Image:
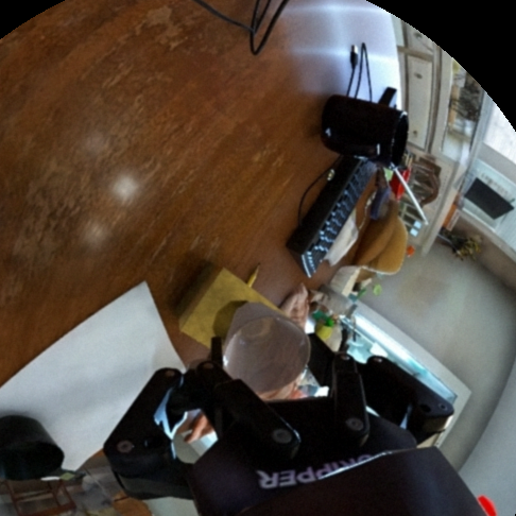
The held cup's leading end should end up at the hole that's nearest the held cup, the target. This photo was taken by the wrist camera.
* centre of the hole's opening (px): [238, 325]
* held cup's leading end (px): [253, 320]
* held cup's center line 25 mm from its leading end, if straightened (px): [263, 329]
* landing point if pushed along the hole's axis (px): [247, 316]
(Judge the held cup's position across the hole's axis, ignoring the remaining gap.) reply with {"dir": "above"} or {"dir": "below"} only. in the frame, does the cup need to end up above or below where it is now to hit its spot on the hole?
{"dir": "below"}
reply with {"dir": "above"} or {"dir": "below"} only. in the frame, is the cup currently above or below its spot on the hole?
{"dir": "above"}
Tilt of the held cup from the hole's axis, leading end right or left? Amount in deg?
right, 7.6°
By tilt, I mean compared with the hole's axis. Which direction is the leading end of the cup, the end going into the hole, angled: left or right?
right
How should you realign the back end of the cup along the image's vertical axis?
Tilt it up
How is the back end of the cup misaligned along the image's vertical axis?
Tilted down
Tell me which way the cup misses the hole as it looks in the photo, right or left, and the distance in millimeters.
Right, 8.1 millimeters
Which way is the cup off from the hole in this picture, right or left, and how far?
Right, 8.1 mm
